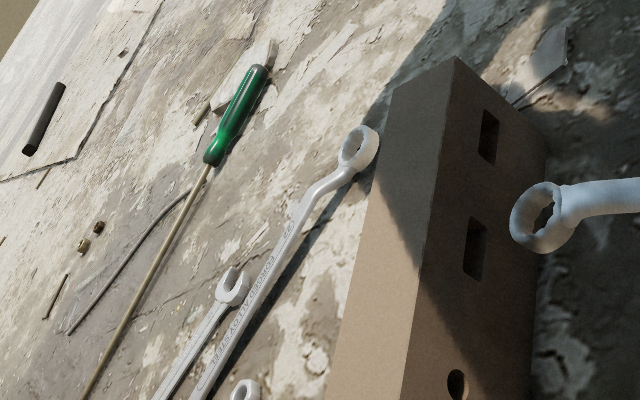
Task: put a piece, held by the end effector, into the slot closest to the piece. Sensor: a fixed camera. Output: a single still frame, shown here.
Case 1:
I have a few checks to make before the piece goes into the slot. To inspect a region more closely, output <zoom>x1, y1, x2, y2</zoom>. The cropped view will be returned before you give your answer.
<zoom>390, 70, 640, 320</zoom>
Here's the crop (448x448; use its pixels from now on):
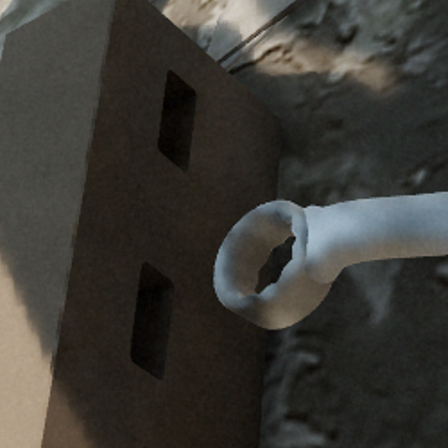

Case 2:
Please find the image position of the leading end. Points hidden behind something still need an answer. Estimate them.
(228, 286)

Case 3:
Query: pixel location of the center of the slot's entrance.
(152, 320)

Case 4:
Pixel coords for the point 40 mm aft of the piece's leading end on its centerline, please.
(386, 213)

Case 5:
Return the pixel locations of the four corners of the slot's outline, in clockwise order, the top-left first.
(142, 258), (175, 283), (163, 383), (128, 359)

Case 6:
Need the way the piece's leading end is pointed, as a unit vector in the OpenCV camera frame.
[-0.56, 0.38, 0.73]

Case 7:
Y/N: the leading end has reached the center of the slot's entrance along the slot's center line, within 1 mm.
no

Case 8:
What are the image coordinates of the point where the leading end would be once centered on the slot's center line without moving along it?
(229, 297)

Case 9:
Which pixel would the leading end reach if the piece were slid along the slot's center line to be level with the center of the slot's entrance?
(151, 309)

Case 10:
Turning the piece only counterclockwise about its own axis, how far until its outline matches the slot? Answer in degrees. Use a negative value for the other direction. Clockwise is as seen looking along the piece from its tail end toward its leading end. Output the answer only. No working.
-2

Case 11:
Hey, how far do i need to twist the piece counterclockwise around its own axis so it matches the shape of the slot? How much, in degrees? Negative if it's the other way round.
-2

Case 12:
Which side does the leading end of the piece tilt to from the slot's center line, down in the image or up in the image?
down

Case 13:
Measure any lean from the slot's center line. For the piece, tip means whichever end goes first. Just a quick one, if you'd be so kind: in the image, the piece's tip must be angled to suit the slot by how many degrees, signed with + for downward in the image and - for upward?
-7°

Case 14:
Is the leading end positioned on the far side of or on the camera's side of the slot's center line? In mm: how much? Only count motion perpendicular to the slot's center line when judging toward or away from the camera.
far side, 0.9 mm

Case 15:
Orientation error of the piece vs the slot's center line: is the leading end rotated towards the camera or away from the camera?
away

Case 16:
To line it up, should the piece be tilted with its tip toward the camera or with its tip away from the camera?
Tilt it 3° with its tip toward the camera.

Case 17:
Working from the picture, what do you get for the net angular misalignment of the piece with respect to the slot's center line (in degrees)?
7 deg
